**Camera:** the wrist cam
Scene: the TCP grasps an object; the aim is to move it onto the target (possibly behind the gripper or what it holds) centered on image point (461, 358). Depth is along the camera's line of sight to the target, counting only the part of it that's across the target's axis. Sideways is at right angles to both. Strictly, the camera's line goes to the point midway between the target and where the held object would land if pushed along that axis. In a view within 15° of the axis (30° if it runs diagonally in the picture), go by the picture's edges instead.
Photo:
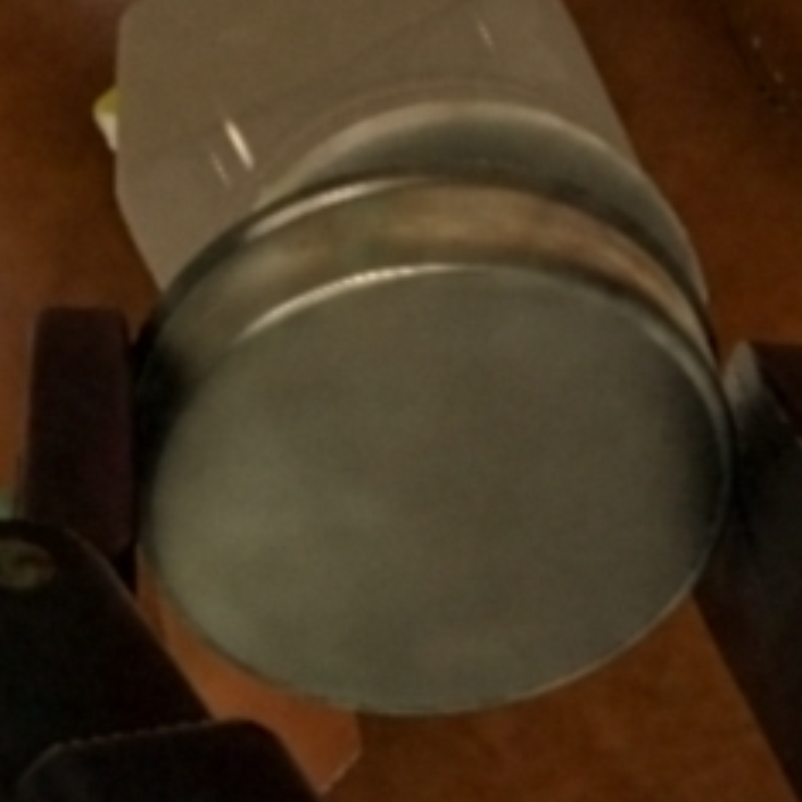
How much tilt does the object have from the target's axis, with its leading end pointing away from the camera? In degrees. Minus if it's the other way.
-16
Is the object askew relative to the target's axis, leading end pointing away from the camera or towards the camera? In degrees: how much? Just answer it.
16 degrees towards
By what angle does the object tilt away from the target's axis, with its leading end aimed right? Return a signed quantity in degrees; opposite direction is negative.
8
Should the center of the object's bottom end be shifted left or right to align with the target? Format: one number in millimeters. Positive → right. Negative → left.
4.8
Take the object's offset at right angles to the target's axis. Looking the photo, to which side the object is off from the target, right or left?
Left
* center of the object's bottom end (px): (415, 410)
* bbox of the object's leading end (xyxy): [120, 157, 718, 625]
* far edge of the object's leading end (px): (516, 608)
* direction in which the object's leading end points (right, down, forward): [0.02, -0.59, 0.81]
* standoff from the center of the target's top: 8.2 mm
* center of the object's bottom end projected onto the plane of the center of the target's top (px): (401, 373)
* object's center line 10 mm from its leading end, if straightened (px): (434, 459)
